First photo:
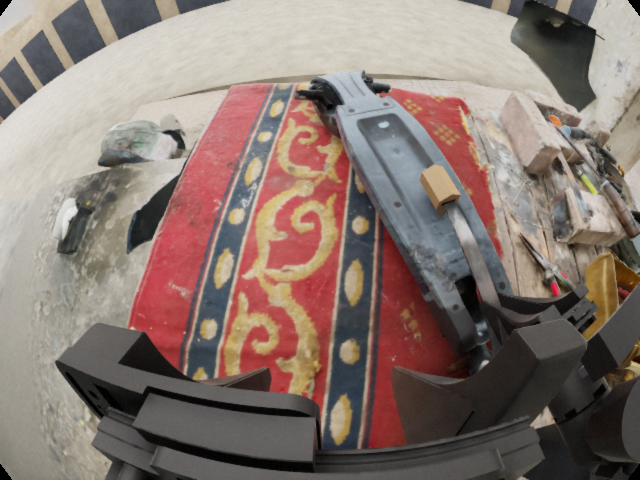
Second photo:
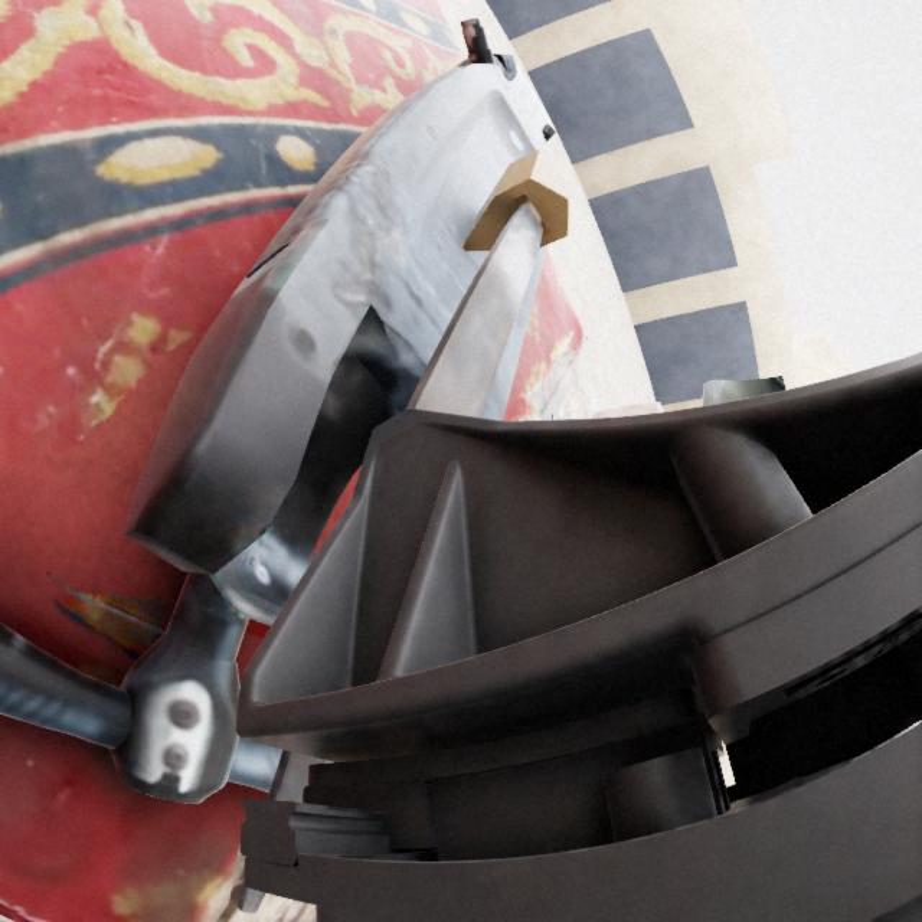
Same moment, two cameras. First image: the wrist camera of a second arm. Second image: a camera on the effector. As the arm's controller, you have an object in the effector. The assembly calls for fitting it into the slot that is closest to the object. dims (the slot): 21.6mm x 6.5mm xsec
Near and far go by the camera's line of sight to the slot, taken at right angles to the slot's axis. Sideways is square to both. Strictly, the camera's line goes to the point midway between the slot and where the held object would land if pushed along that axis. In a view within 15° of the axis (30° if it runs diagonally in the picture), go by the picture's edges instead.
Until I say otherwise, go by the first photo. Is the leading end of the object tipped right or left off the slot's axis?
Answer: Right

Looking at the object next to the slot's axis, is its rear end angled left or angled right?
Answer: Left

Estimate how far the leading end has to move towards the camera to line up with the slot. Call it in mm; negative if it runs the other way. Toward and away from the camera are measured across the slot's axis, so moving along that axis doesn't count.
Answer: -0.3

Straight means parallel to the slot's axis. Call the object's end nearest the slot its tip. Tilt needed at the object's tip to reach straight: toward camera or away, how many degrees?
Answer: Away, 5.2°

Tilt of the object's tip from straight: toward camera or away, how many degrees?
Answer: Toward, 5.2°

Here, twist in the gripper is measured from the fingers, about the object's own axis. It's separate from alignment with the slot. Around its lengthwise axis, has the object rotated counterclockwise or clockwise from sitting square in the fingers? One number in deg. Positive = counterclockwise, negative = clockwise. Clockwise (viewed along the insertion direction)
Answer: 3.5

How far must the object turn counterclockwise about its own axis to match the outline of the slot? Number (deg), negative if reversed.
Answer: 0.2
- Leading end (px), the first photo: (449, 202)
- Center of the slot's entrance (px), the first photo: (448, 202)
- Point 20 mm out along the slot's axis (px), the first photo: (456, 215)
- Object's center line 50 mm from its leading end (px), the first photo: (466, 239)
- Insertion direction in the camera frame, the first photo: [-0.27, -0.85, 0.44]
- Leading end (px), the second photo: (532, 216)
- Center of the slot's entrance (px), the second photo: (531, 216)
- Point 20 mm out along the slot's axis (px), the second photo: (526, 235)
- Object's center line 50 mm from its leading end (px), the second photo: (504, 278)
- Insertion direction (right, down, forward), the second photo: [0.22, -0.80, 0.55]
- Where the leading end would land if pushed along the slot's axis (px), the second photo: (533, 216)
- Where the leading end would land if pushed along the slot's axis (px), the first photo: (448, 202)

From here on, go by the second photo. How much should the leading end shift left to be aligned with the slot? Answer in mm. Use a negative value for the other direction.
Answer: 0.5

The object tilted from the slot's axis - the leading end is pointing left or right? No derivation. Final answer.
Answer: Right

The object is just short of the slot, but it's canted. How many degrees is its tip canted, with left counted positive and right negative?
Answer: -5.0°
